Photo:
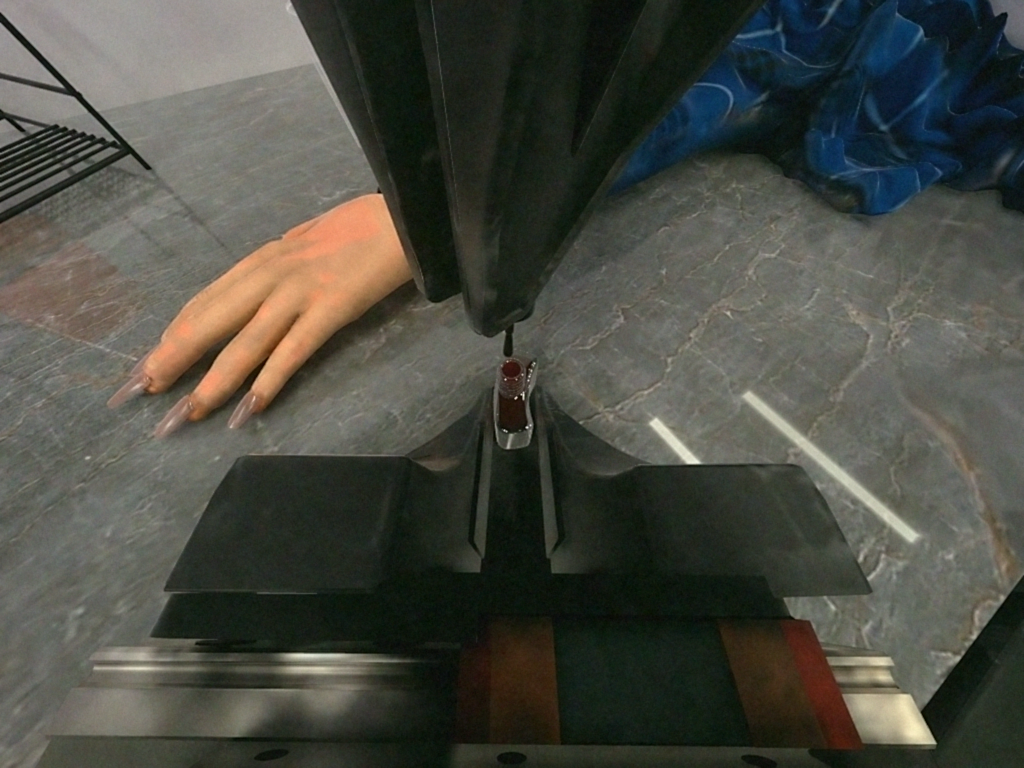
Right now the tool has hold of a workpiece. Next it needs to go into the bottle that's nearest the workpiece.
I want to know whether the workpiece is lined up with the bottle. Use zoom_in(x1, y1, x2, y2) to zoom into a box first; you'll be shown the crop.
zoom_in(460, 300, 560, 400)
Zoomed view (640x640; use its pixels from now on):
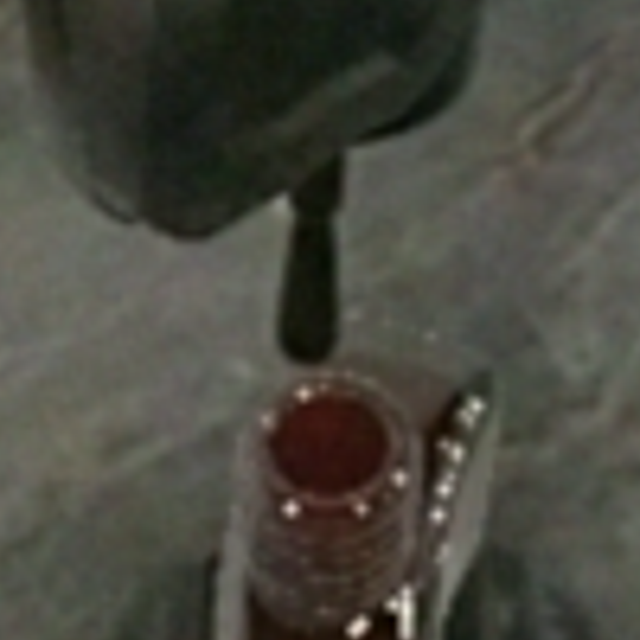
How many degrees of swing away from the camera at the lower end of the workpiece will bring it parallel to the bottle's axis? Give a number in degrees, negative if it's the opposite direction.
+3
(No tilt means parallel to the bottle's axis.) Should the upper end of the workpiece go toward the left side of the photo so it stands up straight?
Yes
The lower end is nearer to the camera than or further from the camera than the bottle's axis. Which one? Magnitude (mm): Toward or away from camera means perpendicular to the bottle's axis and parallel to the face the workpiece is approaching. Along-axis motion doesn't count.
Further, 1 mm
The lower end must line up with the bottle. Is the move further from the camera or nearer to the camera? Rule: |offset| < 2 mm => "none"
none
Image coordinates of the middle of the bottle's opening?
(328, 443)
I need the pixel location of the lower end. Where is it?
(306, 348)
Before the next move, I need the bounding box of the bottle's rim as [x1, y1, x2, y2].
[269, 393, 387, 495]
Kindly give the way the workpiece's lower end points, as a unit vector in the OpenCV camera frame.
[-0.04, 0.52, 0.85]
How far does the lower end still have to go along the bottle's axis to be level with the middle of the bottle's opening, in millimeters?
9 mm
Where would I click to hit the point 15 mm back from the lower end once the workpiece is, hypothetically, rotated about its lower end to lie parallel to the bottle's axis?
(297, 184)
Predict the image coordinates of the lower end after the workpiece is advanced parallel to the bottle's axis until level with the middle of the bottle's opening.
(311, 427)
